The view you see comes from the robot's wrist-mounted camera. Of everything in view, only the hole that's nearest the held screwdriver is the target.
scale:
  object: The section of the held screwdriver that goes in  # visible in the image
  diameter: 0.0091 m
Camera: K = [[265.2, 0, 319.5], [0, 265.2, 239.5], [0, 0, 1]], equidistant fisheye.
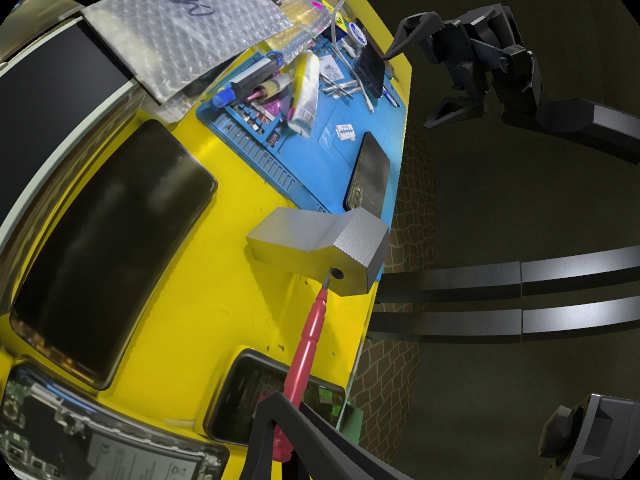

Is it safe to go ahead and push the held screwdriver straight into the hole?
Not yet. Tilt the held screwdriver's rear end 15° left, pivoting on its leading end. Move the held screwdriver 6.1 mm right and 6.8 mm to the far side. Then guide it straight in.
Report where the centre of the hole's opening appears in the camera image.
[337, 273]
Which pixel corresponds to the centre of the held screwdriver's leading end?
[331, 266]
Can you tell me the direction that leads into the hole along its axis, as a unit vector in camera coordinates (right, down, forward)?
[0.48, -0.60, 0.64]
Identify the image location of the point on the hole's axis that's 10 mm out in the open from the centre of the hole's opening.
[330, 284]
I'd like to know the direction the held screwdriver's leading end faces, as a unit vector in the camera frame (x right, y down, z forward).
[0.25, -0.70, 0.67]
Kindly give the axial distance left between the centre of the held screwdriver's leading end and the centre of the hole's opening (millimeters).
2.6
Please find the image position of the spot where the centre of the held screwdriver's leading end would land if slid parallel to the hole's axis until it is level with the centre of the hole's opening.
[332, 263]
